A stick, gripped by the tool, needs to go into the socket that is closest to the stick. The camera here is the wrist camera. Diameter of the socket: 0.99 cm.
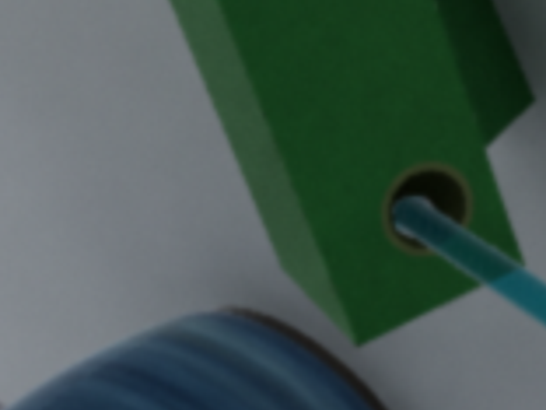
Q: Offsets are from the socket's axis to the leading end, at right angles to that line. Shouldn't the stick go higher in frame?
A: No
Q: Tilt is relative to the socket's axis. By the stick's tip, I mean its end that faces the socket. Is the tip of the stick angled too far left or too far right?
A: Too far left
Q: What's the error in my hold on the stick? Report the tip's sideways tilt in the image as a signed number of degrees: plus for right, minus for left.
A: -3°
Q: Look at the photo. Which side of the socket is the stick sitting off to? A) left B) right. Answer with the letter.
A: A
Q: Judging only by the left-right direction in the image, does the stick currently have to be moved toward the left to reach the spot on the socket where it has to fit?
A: No
